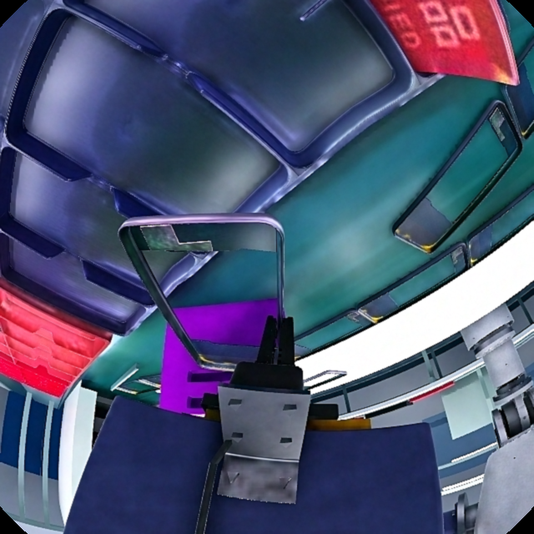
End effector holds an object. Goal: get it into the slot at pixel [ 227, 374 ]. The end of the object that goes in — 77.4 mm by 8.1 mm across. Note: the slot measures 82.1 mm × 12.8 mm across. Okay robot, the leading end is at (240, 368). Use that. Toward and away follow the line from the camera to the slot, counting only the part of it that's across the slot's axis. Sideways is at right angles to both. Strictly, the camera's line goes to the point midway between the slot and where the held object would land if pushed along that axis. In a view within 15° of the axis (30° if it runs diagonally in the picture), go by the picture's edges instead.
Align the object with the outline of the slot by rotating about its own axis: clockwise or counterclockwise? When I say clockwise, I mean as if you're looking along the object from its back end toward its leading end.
counterclockwise
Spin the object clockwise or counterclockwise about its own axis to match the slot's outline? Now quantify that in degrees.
counterclockwise, 10°
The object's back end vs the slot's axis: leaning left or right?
right
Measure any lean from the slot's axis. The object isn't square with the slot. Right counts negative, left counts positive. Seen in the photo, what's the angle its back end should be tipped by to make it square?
2°
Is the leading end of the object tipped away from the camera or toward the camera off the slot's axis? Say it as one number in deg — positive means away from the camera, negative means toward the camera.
-2
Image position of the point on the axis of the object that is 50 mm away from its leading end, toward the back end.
(231, 346)
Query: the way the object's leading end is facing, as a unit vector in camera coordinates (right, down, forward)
[0.04, 0.69, 0.72]
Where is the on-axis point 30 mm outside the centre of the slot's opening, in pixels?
(220, 365)
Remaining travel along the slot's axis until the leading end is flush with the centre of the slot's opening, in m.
Hard to tell from this far: about 0.0000 to 0.0190 m. A closer look would help.
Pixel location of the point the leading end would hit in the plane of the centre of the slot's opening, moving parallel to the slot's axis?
(241, 371)
